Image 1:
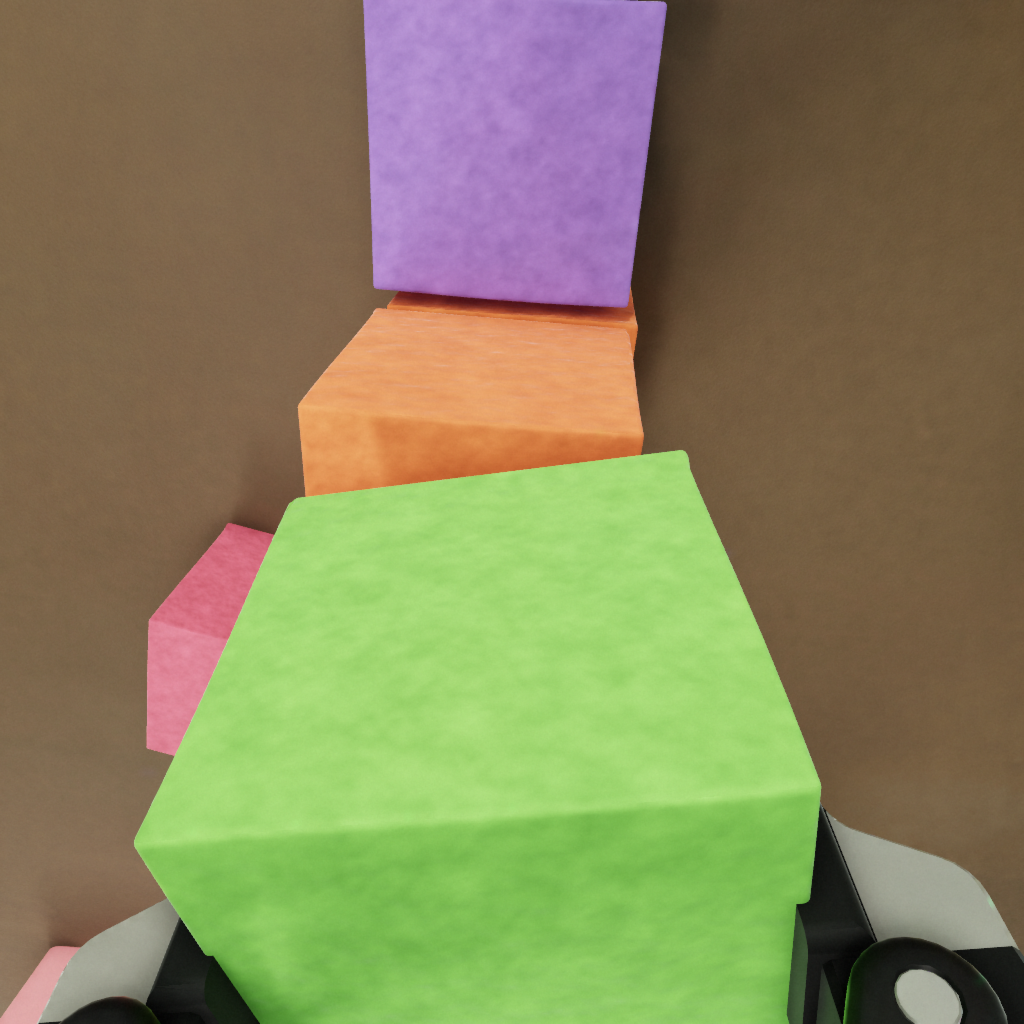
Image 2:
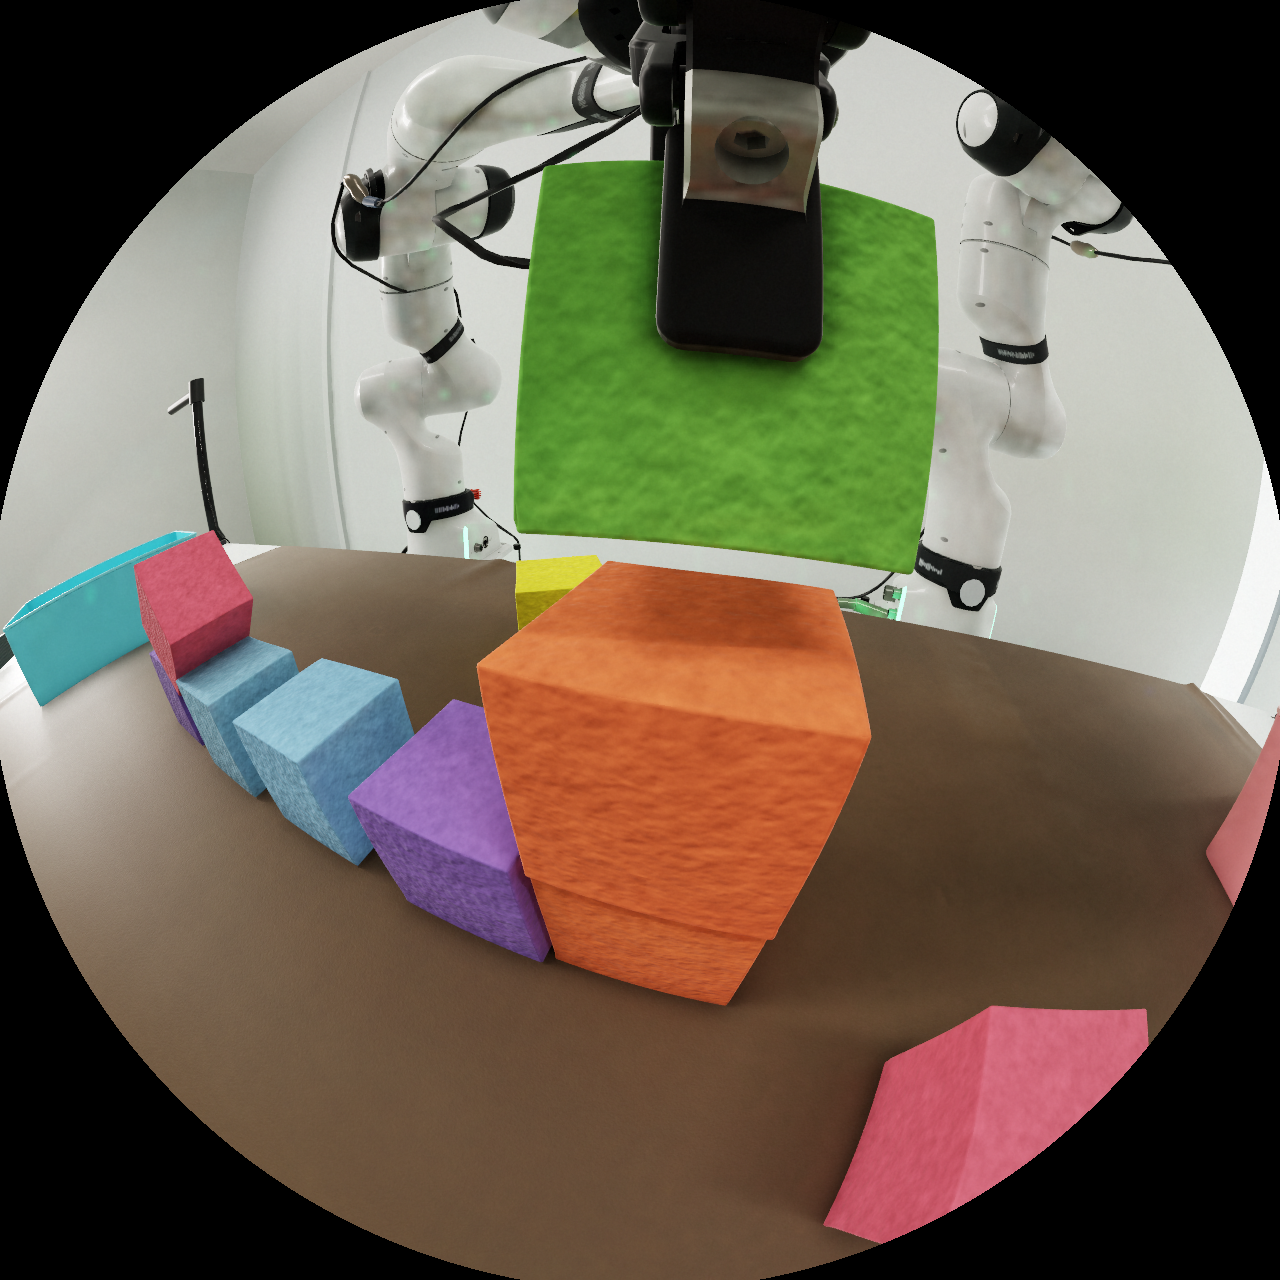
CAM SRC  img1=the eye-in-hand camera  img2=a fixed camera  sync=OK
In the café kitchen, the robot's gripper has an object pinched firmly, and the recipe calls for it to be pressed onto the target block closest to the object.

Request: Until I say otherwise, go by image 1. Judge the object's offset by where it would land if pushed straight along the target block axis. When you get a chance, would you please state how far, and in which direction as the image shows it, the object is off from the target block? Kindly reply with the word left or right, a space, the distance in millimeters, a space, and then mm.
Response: right 11.0 mm
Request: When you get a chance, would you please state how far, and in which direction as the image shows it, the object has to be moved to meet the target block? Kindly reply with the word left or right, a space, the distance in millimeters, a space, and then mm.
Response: left 11.0 mm
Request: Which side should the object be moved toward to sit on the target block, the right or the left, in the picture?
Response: left
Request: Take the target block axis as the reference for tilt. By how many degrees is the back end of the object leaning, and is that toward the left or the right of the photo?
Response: 4°, toward the right.
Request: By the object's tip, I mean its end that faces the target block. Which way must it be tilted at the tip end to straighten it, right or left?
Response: right
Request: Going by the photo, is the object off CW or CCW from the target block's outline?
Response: It's off 12° CCW.
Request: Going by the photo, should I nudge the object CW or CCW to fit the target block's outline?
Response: Nudge it 12° CW.
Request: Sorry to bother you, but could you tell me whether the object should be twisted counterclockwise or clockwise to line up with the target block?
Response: Clockwise
